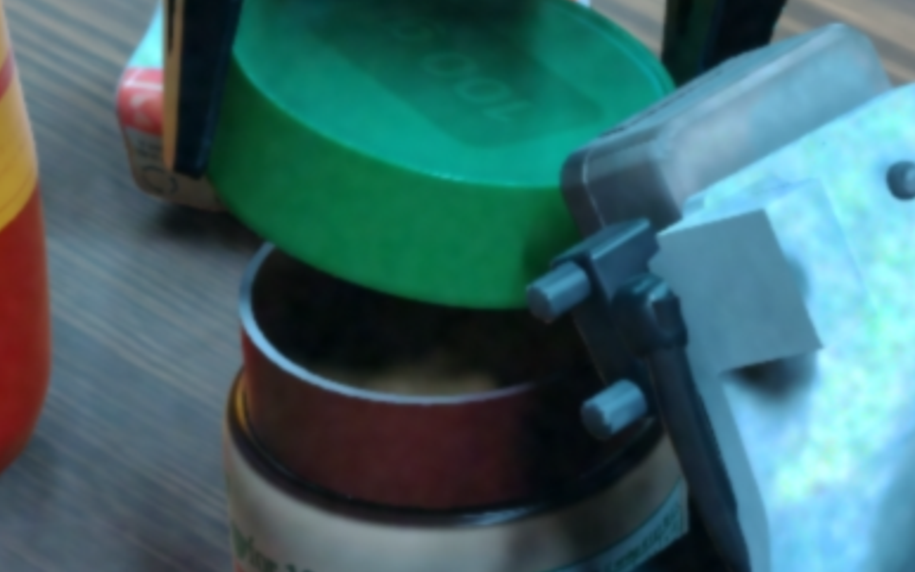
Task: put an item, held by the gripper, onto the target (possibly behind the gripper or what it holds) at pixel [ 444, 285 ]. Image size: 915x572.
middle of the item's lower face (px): (427, 184)
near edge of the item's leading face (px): (437, 305)
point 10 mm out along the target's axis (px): (440, 226)
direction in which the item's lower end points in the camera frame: [-0.20, 0.85, 0.49]
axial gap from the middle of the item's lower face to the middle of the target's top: 10.0 mm
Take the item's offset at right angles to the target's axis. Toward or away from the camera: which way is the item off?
Away from the camera
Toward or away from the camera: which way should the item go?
Toward the camera
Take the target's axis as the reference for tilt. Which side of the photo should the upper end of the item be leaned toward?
The left.
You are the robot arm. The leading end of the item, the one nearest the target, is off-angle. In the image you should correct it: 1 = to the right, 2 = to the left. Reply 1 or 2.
1
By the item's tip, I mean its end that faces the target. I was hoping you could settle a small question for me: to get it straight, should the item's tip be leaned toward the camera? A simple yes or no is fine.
No
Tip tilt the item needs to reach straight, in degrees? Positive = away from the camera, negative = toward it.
+2°
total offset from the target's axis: 11.6 mm
